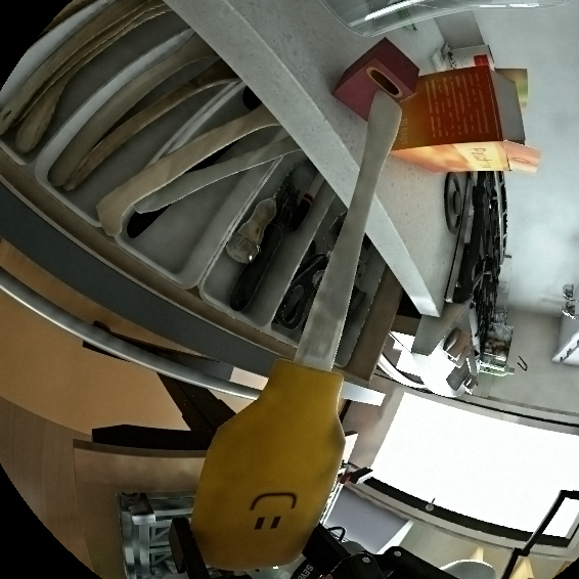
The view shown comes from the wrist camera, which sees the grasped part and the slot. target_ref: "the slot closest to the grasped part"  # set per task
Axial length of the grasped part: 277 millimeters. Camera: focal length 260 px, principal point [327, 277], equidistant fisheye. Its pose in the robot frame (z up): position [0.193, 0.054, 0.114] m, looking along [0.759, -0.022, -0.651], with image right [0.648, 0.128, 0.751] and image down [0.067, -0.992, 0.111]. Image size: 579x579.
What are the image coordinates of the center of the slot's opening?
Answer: [384, 82]

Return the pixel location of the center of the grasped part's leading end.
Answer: [389, 100]

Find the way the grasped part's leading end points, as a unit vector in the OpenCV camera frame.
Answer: [0.28, -0.92, 0.26]

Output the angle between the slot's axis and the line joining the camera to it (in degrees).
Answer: 33°

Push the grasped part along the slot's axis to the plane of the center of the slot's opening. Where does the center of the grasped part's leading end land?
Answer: [392, 93]

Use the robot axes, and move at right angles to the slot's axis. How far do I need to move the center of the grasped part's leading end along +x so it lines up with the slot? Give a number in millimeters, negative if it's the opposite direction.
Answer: -9

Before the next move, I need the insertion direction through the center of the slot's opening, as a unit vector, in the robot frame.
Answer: [0.30, 0.96, 0.00]

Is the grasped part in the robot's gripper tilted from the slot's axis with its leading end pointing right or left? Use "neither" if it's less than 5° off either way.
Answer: neither

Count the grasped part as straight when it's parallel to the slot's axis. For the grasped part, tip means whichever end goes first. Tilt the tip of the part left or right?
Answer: Right

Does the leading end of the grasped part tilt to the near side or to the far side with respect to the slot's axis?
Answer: Far side

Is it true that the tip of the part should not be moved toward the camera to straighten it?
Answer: No

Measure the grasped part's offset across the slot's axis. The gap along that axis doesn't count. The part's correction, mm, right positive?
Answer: -7 mm

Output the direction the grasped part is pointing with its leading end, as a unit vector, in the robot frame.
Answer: [0.32, 0.95, -0.06]

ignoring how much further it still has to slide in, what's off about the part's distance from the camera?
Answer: it's too far

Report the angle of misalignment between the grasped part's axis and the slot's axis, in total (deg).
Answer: 4°
